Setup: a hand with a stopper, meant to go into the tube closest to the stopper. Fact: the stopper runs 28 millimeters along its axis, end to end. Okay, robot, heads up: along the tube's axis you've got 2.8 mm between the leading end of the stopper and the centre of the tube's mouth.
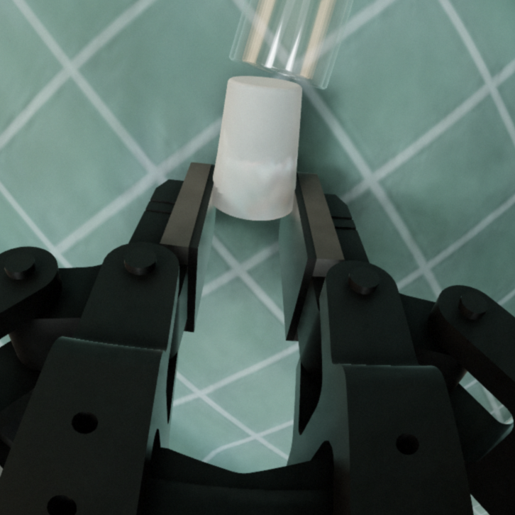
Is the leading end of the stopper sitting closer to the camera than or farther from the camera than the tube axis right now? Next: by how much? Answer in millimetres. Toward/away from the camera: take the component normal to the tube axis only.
Unclear from this view: probably between 0.0 mm and 19.0 mm farther. A closer look or another angle would help.
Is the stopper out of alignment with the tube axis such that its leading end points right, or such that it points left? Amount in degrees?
left, 11.3°
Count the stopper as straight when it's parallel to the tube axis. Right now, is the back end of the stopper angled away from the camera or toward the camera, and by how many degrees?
Away from the camera, 3.7 degrees
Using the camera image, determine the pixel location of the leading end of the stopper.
[265, 81]
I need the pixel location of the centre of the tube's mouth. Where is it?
[277, 72]
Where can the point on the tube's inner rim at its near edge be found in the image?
[277, 75]
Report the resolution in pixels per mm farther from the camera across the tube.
0.2
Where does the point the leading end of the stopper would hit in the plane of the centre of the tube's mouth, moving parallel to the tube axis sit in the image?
[269, 68]
